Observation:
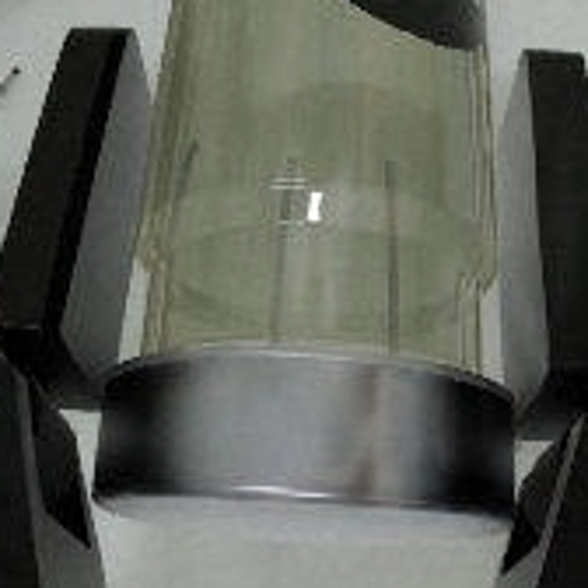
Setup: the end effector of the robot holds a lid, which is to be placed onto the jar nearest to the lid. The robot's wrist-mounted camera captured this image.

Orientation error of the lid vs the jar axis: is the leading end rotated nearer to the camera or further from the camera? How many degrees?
nearer, 1°
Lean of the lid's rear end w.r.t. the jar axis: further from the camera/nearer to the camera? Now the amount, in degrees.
further, 1°
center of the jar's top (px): [309, 387]
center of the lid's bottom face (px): [309, 403]
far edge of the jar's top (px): [307, 425]
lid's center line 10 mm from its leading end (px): [304, 493]
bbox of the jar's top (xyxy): [136, 334, 483, 425]
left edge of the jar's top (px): [137, 376]
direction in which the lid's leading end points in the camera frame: [0.04, -0.88, 0.48]
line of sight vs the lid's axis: 77°
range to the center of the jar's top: 10.4 cm
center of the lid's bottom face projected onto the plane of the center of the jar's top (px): [310, 383]
